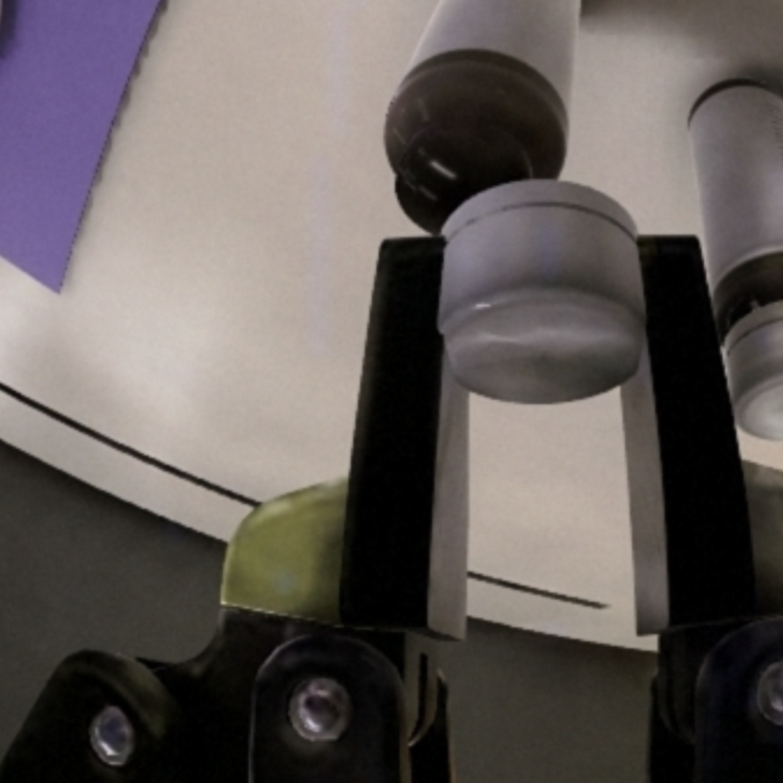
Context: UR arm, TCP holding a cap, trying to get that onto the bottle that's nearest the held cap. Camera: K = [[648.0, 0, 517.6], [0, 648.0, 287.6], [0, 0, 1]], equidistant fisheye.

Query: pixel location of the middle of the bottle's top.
(460, 196)

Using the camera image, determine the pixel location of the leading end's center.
(539, 249)

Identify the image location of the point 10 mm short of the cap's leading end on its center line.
(542, 328)

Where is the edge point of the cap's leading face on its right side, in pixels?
(635, 259)

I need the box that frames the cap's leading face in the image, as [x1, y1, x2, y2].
[438, 176, 639, 307]

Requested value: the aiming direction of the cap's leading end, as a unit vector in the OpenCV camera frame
[-0.01, -0.80, 0.60]

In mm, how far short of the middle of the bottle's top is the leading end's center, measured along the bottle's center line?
9 mm

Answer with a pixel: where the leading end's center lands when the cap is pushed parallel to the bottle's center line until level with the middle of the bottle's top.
(545, 196)

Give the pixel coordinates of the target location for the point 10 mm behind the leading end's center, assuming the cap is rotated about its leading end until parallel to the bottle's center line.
(529, 324)

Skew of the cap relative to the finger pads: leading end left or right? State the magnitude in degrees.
0°

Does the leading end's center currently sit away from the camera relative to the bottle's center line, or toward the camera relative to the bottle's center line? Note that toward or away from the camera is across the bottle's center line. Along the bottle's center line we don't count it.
Toward

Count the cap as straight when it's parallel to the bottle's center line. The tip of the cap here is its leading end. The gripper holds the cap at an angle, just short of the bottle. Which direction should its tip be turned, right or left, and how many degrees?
Right, 7 degrees

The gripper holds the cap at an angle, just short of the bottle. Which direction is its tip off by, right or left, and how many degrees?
Left, 7 degrees

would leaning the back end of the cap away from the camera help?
no

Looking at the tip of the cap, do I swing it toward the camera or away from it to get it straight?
Away
